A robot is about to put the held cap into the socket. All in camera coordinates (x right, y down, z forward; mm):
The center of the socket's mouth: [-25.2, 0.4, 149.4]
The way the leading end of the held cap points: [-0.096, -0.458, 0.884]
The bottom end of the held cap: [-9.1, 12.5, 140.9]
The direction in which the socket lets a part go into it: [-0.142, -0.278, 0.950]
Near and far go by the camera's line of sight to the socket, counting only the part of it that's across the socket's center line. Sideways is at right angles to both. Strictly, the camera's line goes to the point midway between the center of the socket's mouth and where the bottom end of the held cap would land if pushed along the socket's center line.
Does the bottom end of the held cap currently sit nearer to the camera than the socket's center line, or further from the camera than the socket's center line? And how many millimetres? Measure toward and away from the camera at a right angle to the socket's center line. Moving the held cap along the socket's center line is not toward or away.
10.0 mm further
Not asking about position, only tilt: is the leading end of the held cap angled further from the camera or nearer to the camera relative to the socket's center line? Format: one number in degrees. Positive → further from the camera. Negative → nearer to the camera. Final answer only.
-11
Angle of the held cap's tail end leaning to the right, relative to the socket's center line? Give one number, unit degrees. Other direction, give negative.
-3
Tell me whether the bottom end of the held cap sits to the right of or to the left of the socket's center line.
right
